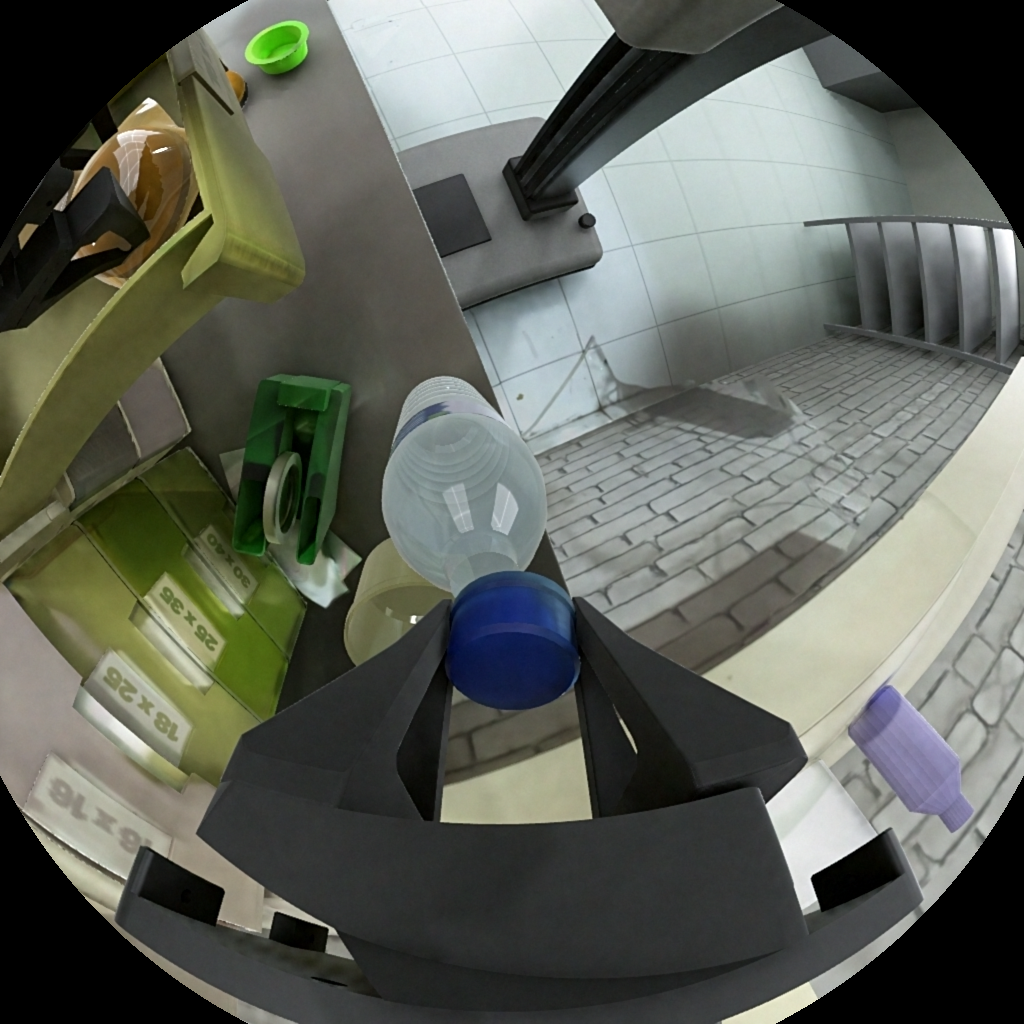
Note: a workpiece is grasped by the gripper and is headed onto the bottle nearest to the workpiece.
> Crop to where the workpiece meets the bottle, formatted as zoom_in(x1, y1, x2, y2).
zoom_in(390, 410, 670, 690)
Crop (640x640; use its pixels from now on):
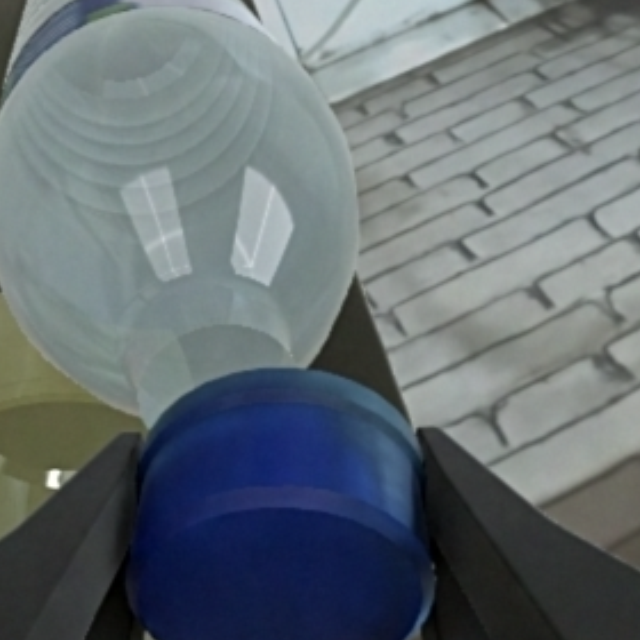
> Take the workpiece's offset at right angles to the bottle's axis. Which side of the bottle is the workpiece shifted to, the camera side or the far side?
The camera side, 8.9 mm.
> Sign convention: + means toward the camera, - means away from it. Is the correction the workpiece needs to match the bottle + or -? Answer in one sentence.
The correction is -.
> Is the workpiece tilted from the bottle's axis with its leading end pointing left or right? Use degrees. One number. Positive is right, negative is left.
+13
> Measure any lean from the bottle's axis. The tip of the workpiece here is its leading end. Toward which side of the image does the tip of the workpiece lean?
Right
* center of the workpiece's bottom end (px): (281, 483)
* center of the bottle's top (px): (220, 395)
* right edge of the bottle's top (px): (299, 371)
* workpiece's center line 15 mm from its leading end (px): (280, 573)
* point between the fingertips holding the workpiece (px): (279, 468)
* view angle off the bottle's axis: 36°
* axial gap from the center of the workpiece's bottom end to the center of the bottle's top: 33.4 mm
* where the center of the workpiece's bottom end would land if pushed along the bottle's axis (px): (235, 341)
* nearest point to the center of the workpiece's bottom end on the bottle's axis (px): (261, 541)
